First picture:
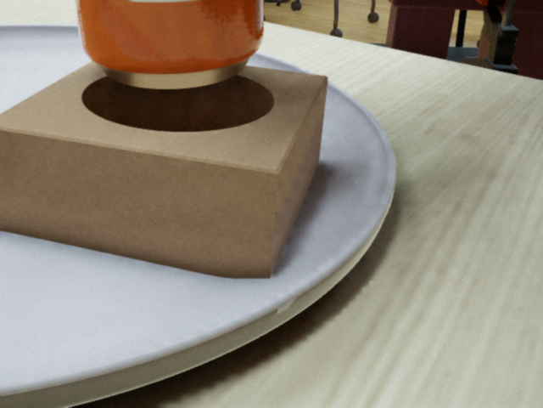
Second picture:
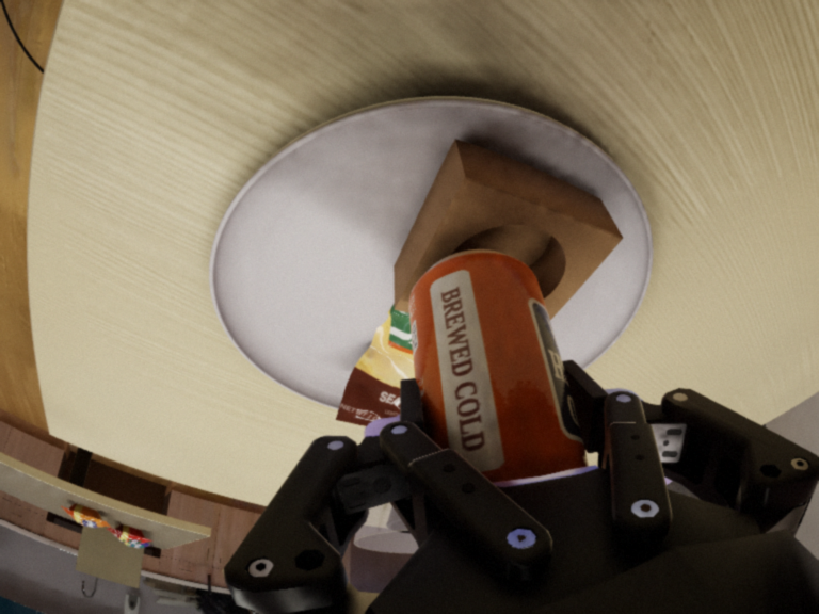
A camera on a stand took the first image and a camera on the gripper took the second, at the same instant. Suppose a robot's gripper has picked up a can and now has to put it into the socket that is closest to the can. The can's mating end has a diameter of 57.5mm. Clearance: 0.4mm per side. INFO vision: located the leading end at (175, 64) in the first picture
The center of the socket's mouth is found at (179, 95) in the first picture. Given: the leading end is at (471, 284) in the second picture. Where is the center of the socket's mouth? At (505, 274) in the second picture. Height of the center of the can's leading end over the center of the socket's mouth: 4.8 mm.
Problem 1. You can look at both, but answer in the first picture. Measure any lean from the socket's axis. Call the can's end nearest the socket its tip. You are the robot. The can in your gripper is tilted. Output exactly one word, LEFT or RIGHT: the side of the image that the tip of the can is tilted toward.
RIGHT

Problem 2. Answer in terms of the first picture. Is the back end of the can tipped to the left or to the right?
left

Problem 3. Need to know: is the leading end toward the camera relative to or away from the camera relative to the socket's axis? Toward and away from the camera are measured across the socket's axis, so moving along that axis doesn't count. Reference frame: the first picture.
Away

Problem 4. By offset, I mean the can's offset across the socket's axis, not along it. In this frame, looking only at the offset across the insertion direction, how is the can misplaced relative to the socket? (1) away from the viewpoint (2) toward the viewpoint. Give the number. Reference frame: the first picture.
1

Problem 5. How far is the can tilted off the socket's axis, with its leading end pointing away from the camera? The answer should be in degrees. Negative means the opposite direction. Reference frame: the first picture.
+2

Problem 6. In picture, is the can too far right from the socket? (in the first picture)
No
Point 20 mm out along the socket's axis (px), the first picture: (179, 30)
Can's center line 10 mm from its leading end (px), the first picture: (173, 33)
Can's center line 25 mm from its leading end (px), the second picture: (480, 330)
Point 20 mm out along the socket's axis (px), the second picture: (513, 307)
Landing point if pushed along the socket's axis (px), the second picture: (469, 276)
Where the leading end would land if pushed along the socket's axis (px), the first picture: (175, 78)

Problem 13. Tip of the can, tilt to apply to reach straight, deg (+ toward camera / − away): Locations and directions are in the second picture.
-4°

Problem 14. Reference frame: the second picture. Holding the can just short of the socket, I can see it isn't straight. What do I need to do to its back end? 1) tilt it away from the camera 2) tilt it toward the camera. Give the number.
2
